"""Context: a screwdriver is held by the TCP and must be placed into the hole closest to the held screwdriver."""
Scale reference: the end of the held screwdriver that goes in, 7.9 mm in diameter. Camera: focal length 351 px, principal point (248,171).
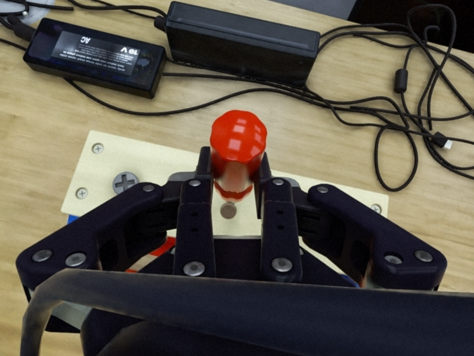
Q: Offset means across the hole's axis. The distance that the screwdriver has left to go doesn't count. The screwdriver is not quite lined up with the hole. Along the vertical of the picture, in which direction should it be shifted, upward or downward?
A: Downward
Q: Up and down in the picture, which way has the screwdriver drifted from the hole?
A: Up
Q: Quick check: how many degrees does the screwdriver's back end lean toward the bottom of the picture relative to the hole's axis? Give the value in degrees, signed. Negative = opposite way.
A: -1
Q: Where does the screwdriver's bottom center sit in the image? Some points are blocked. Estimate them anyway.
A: (231,201)
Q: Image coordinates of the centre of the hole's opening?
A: (228,210)
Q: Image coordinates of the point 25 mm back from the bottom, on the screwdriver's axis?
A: (232,193)
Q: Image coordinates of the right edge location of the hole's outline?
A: (236,210)
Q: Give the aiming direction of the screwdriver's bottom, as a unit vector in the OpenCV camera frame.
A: [-0.07, 0.30, 0.95]
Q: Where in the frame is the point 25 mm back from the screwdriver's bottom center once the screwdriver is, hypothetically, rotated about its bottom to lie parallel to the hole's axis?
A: (232,194)
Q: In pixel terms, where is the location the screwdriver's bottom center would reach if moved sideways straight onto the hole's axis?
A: (228,210)
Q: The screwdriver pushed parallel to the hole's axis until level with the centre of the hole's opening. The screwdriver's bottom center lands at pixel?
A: (231,201)
